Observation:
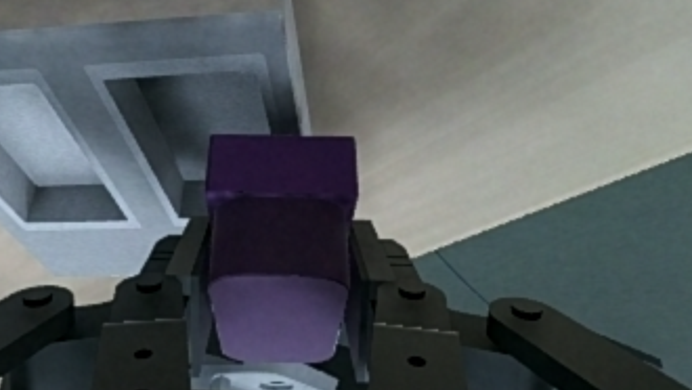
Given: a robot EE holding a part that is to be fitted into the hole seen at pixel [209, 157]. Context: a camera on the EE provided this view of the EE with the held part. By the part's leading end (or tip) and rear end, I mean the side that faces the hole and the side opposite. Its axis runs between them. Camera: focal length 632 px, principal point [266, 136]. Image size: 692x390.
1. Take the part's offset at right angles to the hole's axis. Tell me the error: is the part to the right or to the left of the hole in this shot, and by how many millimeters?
To the right, 19 millimeters
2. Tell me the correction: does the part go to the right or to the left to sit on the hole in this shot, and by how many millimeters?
To the left, 19 millimeters
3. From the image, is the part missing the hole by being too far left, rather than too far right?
No
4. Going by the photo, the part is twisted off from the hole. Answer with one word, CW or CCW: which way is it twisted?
CW
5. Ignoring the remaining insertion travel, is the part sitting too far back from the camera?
Yes.
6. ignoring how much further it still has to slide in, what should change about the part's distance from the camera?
make it closer
